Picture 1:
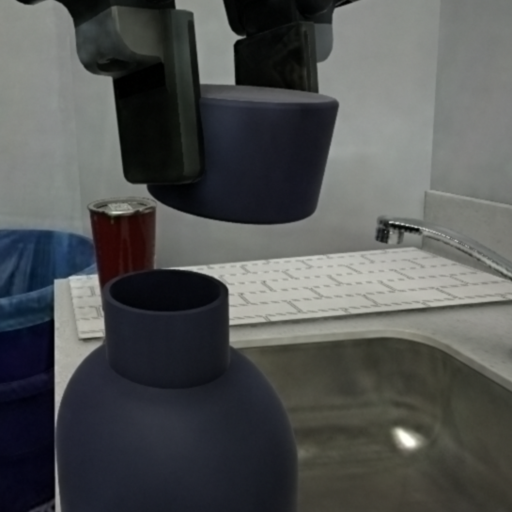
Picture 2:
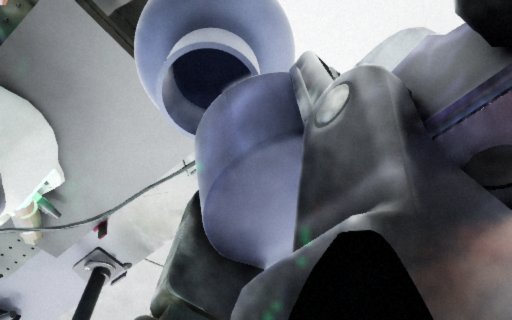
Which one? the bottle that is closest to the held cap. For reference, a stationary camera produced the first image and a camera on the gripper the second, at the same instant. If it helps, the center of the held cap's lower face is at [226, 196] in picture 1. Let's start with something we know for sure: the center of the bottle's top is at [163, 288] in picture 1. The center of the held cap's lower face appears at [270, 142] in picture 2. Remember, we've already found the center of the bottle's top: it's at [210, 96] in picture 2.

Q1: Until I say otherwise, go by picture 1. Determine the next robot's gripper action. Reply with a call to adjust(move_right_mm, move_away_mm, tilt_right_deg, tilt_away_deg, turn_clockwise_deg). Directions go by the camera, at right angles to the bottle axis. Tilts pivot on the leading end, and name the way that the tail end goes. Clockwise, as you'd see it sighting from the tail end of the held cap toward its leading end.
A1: adjust(-17.8, 5.3, -8, 7, 0)
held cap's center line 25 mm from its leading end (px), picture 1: [241, 101]
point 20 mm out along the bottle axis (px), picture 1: [161, 223]
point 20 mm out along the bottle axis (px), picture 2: [205, 121]
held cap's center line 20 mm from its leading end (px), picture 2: [291, 190]
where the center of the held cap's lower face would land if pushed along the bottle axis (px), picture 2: [263, 102]
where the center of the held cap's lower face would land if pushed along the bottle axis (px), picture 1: [228, 297]
